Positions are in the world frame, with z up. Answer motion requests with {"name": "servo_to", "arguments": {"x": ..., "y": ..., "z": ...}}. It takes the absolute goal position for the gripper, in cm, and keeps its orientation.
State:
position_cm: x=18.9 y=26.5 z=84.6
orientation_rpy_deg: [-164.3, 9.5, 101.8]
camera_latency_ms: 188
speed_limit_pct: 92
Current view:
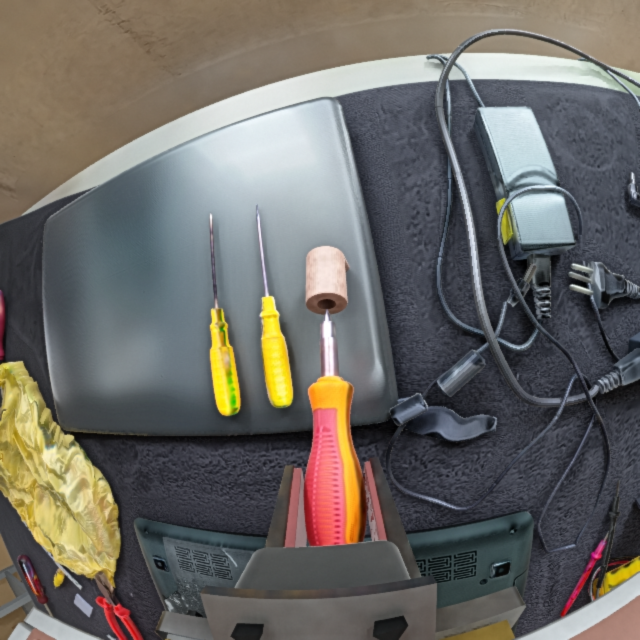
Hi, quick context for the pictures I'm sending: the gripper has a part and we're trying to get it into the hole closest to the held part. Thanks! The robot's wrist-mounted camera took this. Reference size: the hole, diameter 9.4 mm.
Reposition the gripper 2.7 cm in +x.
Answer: {"name": "servo_to", "arguments": {"x": 21.6, "y": 26.5, "z": 84.6}}
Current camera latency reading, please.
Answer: 188 ms
